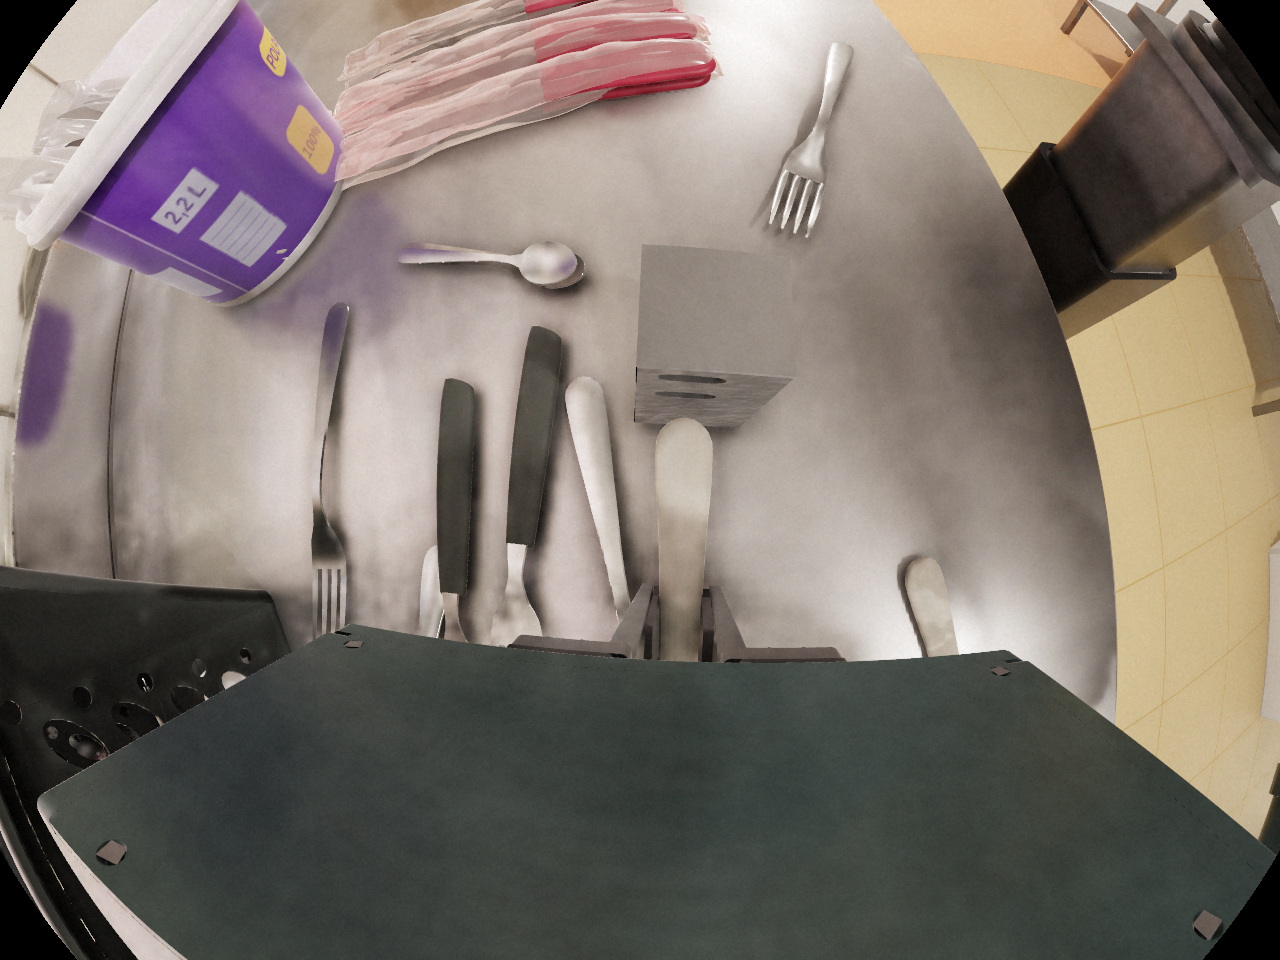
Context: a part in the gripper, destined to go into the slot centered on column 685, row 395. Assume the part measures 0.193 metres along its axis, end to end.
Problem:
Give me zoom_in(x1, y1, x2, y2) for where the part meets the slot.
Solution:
zoom_in(500, 340, 830, 670)
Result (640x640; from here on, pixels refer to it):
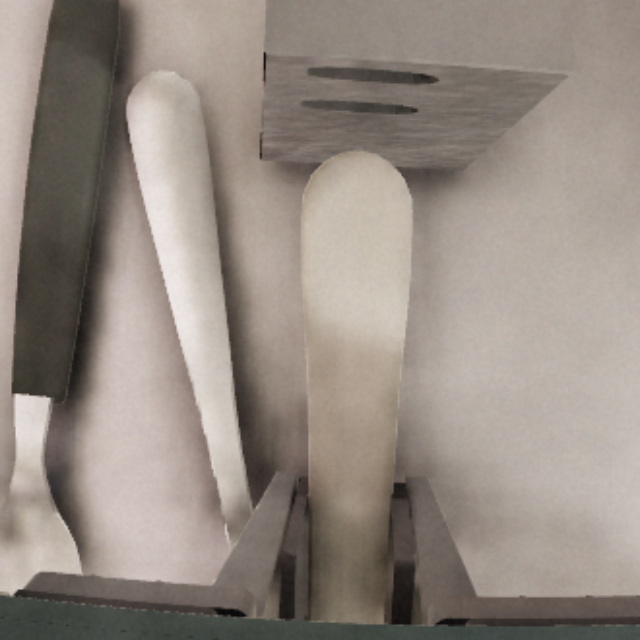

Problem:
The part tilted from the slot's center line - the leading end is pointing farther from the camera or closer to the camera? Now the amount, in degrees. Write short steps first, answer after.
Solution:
If it were straight, the part would be seen about 78° from end-on
It's seen about 81° from end-on
Its rear end leans 81 - 78 = 3° farther from the camera, so its leading end points closer to the camera
Answer: Closer, 3°

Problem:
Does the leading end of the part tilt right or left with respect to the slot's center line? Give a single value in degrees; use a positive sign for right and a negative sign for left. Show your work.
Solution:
Leading end at [358, 151]
50 mm back along its center line: [352, 439]
If it were straight, that would be at [347, 440]
The difference has a component of 4.0 px right
At about 5.82 px/mm, that's 4.0 / 5.82 = 0.7 mm
Its rear end leans asin(0.7 / 50) = 1° that way, so its leading end points left
Answer: -1

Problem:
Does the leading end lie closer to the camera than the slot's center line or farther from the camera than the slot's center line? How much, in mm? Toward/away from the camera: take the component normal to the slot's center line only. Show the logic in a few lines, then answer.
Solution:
Leading end at [358, 151], slot at [359, 107]
Gap along the axis ≈ 6.1 mm
Pushed straight in, it lands at [359, 117]
Its miss has a component of 9.9 px farther from the camera
Scale that way ≈ 1.44 px/mm
Offset = 9.9 / 1.44 = 6.9 mm
Answer: Farther, 6.9 mm
